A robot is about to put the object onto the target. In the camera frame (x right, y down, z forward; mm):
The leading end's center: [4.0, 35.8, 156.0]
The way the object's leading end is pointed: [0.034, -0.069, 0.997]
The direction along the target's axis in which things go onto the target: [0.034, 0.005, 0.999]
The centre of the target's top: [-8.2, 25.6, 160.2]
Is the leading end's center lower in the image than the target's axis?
Yes
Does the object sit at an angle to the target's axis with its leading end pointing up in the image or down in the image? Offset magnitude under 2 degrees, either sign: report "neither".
Up
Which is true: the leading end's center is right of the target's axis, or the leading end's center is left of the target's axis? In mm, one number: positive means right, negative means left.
12.3
